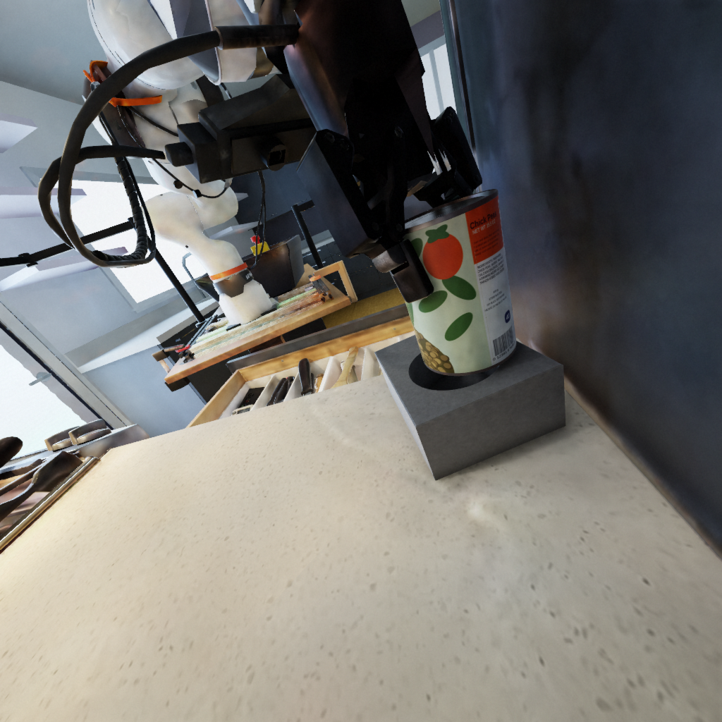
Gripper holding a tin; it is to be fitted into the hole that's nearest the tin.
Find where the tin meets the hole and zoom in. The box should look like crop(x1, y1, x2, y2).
crop(310, 170, 590, 450)
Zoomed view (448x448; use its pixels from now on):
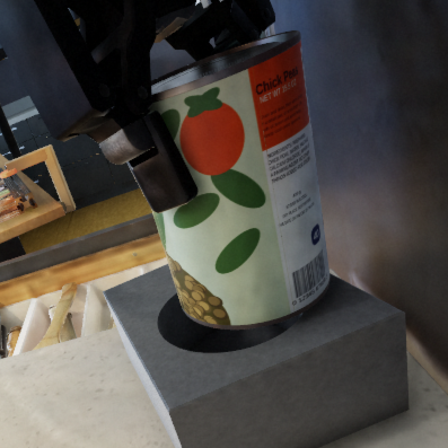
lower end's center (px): (250,288)
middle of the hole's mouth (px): (227,307)
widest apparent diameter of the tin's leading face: 150 px
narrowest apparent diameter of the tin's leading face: 72 px
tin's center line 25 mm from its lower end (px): (241,247)
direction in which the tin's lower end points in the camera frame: [0.35, 0.82, 0.45]
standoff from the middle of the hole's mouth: 2.9 mm
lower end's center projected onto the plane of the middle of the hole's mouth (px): (251,292)
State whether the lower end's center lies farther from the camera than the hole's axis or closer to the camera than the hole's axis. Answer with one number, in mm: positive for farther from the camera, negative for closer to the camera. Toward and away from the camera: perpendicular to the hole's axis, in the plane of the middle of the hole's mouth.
8.9
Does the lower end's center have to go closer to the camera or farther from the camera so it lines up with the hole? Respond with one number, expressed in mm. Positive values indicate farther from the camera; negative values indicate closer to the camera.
-8.9
